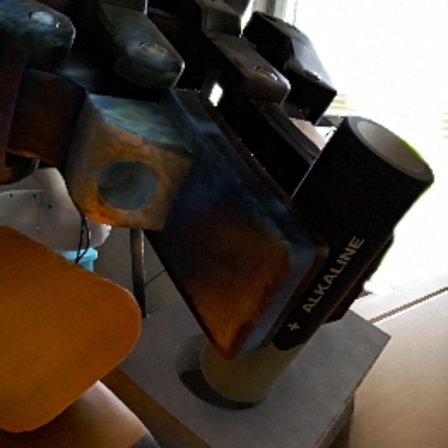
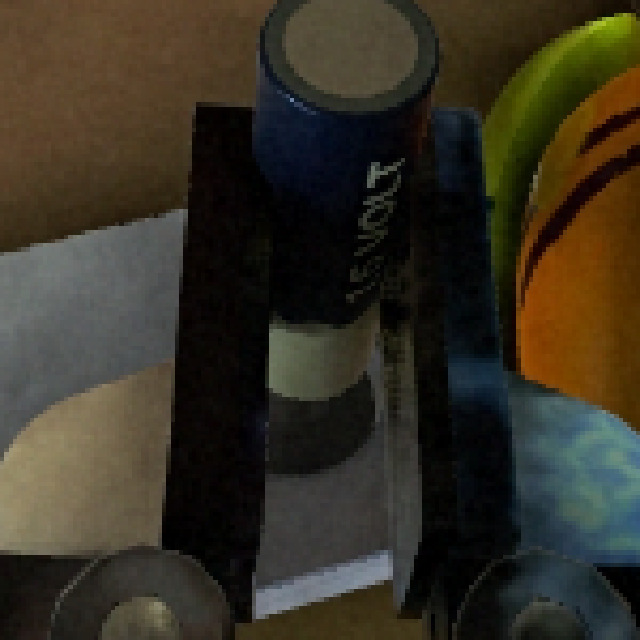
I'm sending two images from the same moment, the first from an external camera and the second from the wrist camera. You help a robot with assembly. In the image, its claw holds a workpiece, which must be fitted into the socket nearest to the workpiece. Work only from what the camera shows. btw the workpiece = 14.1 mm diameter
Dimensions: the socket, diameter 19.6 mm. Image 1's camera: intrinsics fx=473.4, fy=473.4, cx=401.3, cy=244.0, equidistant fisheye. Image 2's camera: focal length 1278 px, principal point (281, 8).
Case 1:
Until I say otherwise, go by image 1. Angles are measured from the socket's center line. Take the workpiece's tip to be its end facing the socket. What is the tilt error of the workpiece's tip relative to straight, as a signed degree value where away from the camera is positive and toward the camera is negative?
+6°
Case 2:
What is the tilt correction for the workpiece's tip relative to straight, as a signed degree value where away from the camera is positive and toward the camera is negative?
-6°
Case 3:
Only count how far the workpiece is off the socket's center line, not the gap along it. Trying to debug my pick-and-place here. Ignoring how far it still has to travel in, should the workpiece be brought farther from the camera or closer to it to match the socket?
Farther
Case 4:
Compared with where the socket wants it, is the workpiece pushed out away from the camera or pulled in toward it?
Pulled in
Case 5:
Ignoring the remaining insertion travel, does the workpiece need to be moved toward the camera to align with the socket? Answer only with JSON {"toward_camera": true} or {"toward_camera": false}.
{"toward_camera": false}
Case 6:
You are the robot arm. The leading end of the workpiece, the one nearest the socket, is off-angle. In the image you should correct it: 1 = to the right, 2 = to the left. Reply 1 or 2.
1
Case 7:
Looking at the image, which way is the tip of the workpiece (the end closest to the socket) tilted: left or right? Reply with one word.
left
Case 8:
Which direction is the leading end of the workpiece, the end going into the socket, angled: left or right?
left
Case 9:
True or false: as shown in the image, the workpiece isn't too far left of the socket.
True
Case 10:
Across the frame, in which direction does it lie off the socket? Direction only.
right
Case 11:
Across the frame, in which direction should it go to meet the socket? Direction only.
left
